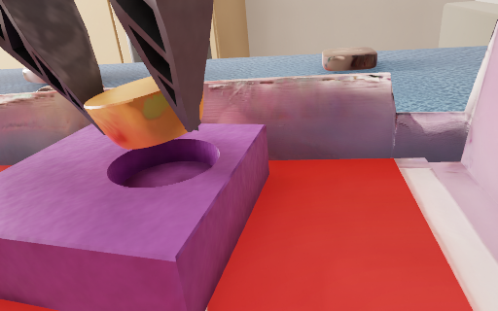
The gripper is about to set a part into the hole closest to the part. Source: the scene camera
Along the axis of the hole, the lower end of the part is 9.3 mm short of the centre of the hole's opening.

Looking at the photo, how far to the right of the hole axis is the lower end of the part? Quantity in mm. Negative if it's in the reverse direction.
0.7

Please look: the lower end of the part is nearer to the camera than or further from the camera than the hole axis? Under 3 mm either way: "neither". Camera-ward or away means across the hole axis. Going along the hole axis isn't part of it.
Further

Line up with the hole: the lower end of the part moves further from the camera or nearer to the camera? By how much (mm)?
Nearer, 4.3 mm

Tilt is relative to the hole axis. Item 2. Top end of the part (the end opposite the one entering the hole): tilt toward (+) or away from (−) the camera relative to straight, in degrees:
-4°

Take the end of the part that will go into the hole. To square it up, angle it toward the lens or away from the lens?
Away from the lens

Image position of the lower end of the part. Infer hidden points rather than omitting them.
(160,131)

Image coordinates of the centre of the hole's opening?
(164,160)

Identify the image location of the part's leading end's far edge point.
(158,120)

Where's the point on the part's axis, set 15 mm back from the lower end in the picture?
(145,90)

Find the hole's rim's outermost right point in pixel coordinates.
(218,149)

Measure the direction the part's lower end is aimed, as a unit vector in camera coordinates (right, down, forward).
[0.24, 0.89, 0.39]

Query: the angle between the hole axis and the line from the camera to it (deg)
67°

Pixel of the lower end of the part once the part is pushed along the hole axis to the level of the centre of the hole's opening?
(165,155)

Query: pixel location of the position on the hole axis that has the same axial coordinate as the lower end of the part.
(159,135)
